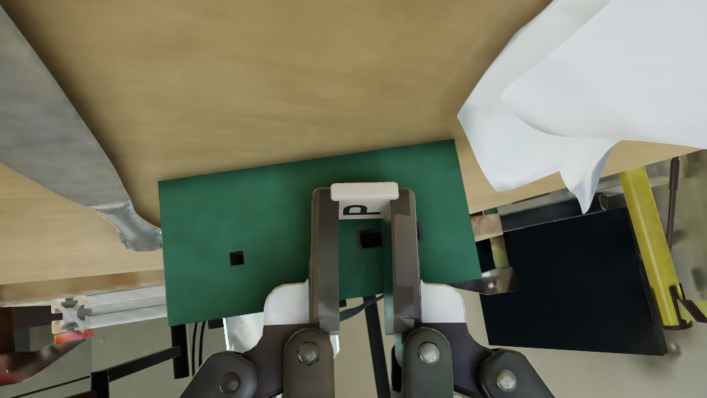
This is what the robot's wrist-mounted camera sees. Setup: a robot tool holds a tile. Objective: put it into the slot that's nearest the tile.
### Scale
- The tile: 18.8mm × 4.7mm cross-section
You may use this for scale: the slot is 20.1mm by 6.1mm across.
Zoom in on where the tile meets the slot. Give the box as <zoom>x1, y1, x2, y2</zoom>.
<zoom>260, 90, 440, 270</zoom>
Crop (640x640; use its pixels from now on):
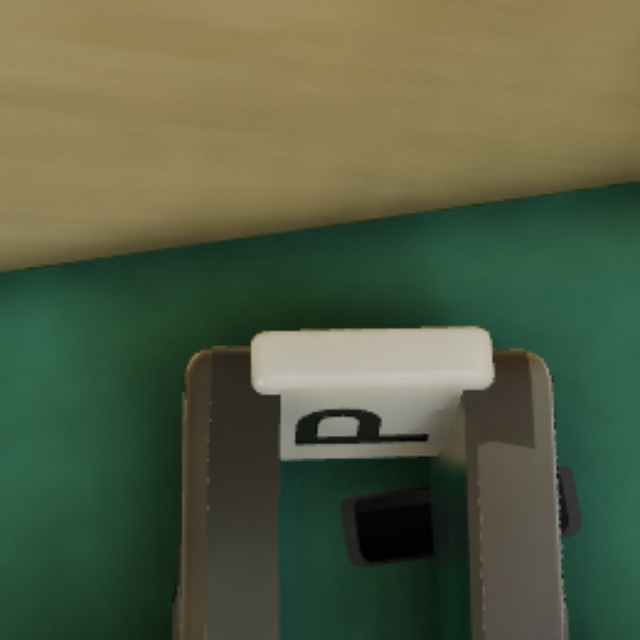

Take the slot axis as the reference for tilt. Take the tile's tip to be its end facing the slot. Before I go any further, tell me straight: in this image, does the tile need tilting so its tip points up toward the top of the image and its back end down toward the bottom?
Yes

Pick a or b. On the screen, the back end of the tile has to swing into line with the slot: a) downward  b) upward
a

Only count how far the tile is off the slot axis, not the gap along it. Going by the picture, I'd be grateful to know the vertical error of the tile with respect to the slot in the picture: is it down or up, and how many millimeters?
Up, 5.7 mm

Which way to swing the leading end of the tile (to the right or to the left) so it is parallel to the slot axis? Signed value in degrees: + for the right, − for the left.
3

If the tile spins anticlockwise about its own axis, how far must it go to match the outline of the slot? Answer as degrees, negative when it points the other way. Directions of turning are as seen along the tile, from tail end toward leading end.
6

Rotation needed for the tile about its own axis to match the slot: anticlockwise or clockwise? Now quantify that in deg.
6° anticlockwise

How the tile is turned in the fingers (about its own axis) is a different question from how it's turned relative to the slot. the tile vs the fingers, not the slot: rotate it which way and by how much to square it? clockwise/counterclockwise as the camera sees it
clockwise, 2°

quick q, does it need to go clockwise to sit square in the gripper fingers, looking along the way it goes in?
yes

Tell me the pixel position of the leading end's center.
[356, 435]

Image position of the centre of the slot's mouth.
[461, 516]

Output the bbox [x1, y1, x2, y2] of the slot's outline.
[352, 470, 571, 563]

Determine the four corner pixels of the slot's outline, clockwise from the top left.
[352, 500], [560, 470], [571, 532], [361, 563]

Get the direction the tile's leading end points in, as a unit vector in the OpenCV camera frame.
[-0.06, 0.36, 0.93]

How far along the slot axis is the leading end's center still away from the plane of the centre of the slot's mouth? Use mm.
Hard to tell from nearly end-on: probably 11 to 27 mm. A side view would settle it.

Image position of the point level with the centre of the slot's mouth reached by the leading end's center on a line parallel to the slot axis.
[354, 457]
